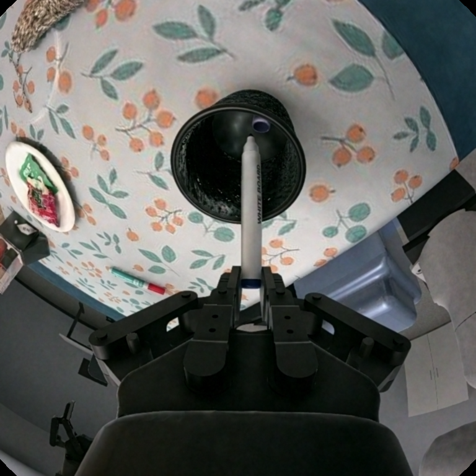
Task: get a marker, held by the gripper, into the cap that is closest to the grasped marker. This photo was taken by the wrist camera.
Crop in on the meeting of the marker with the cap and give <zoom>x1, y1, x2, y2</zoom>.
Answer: <zoom>200, 90, 300, 190</zoom>
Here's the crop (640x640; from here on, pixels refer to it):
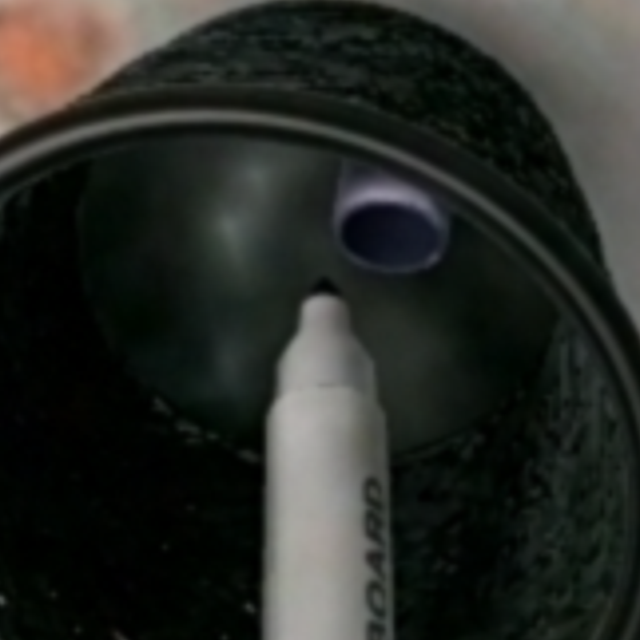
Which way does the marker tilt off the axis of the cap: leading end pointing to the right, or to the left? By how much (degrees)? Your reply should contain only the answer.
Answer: left, 7°
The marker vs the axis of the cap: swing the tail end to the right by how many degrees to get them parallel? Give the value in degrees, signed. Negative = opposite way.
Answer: -7
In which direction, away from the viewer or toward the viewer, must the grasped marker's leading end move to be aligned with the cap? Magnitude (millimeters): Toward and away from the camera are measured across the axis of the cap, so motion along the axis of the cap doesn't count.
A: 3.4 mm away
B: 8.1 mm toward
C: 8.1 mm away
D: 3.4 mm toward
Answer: B
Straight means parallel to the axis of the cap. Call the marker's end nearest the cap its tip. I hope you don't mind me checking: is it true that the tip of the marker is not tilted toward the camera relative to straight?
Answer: Yes
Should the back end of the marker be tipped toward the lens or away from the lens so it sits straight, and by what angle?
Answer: Away from the lens, 5°
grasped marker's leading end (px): (324, 280)
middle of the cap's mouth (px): (389, 236)
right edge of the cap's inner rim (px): (439, 244)
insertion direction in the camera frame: [0.15, -0.97, 0.21]
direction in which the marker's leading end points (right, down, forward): [0.02, -0.95, 0.30]
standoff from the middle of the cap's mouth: 3.1 mm
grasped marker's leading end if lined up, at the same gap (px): (387, 253)
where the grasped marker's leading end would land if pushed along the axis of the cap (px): (326, 264)
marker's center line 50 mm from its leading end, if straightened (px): (273, 586)
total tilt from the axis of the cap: 9°
